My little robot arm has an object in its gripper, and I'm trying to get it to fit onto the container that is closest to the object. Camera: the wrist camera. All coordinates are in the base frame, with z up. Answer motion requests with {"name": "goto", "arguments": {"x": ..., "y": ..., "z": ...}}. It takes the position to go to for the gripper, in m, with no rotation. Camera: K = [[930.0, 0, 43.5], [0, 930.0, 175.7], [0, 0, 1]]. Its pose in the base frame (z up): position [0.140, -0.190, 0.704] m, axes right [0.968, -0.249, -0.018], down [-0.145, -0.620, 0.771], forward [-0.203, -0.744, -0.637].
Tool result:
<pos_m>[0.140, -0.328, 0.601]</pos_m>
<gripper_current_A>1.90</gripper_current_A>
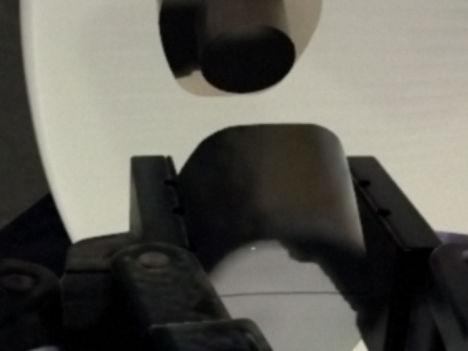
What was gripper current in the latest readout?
1.90 A

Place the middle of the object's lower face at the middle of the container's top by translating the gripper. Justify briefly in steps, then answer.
Now at [0.140, -0.328, 0.601]
Move by [0.003, 0.004, -0.033]
x: 0.140 + 0.003 = 0.143
y: -0.328 + 0.004 = -0.324
z: 0.601 - 0.033 = 0.568
=> {"name": "goto", "arguments": {"x": 0.143, "y": -0.324, "z": 0.568}}

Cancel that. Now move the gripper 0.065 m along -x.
{"name": "goto", "arguments": {"x": 0.075, "y": -0.328, "z": 0.601}}
